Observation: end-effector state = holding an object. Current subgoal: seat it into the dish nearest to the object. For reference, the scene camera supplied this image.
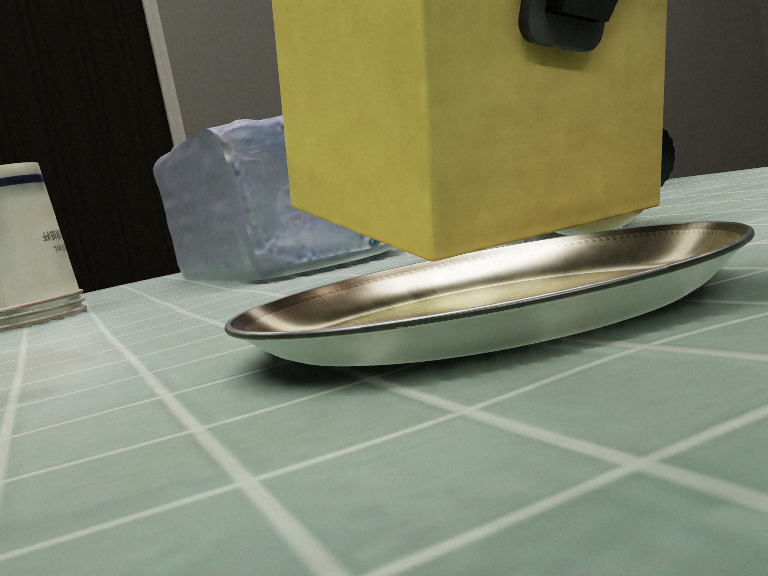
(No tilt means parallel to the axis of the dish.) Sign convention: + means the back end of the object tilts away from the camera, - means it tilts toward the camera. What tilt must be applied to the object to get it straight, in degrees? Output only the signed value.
+12
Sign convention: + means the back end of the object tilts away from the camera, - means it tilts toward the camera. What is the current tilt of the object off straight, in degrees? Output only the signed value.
-12
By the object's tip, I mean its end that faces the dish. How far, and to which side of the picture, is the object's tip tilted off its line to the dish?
8° to the left
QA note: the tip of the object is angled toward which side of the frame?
Left
